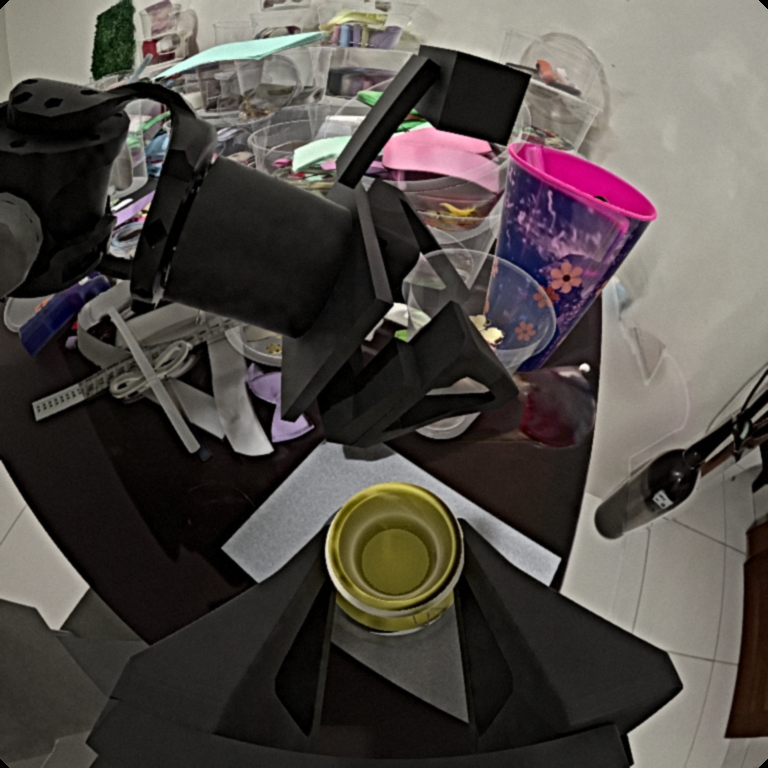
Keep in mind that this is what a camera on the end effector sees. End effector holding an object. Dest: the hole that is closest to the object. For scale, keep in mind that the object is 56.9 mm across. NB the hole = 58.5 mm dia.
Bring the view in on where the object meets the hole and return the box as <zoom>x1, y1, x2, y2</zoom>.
<zoom>230, 410, 520, 700</zoom>
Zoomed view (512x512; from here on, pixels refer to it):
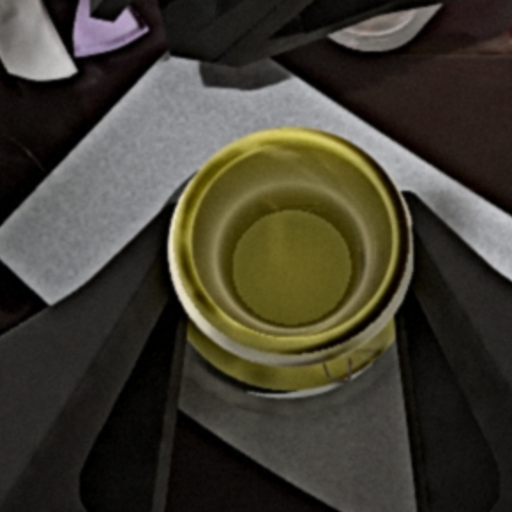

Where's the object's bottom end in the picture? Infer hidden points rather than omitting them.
(291, 268)

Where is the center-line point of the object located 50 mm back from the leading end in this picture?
(288, 248)

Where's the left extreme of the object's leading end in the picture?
(166, 265)

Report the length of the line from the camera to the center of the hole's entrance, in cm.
15.8 cm

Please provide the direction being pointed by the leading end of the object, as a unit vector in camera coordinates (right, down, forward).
[0.04, 0.52, 0.85]

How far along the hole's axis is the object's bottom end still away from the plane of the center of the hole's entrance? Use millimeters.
Unclear when looking along the axis: probably 0 to 11 mm. A side view would help.

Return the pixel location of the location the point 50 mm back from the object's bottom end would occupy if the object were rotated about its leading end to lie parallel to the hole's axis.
(336, 217)

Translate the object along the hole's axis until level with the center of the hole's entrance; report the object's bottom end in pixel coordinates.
(288, 272)

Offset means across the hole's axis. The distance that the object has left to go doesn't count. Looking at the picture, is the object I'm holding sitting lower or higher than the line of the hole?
higher

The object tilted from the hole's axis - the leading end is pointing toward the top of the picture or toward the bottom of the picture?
Up
